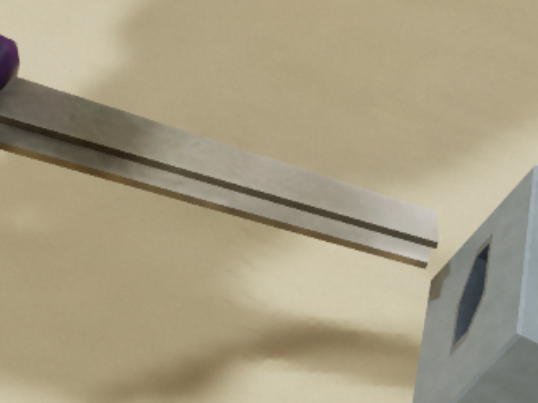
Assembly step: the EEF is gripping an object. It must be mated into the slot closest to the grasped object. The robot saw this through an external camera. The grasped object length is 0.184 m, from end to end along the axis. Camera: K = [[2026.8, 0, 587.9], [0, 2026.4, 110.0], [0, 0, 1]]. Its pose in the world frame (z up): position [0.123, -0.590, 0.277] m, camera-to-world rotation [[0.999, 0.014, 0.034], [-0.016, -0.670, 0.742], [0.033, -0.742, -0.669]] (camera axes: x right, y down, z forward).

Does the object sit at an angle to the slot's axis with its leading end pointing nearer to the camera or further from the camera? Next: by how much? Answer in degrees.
12.3 degrees nearer
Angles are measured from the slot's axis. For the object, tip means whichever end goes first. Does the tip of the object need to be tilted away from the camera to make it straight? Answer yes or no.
yes
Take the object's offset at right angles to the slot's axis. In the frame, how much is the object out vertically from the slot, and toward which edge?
4.4 mm, toward the top edge
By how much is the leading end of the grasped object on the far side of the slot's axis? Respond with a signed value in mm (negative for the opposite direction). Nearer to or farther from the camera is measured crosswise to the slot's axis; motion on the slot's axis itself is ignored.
+5.0
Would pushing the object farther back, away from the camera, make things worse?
Yes
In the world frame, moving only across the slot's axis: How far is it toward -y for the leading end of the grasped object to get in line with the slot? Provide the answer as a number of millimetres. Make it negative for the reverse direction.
+6.7
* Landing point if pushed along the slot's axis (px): [475, 260]
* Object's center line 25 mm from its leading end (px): [268, 192]
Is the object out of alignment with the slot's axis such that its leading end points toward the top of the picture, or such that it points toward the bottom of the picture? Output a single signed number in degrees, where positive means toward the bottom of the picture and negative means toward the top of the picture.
-9.8
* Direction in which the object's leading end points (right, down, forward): [0.95, 0.29, 0.14]
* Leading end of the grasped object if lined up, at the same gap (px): [433, 274]
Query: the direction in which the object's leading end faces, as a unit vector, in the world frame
[0.96, -0.11, -0.28]
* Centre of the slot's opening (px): [471, 293]
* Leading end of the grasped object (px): [437, 242]
